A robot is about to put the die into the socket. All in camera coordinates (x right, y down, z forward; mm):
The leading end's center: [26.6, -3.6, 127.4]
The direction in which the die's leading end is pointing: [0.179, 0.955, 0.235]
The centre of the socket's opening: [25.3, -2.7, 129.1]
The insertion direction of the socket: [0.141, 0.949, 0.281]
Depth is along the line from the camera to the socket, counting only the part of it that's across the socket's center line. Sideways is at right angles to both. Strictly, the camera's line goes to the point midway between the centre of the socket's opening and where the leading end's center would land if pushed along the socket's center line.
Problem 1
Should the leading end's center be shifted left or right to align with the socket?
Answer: Left
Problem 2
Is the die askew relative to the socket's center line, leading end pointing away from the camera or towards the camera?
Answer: Towards
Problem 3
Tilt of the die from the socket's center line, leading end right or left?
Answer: Right
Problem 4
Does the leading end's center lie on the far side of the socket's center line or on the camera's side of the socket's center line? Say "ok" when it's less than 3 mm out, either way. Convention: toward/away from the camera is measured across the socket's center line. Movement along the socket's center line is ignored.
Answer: ok
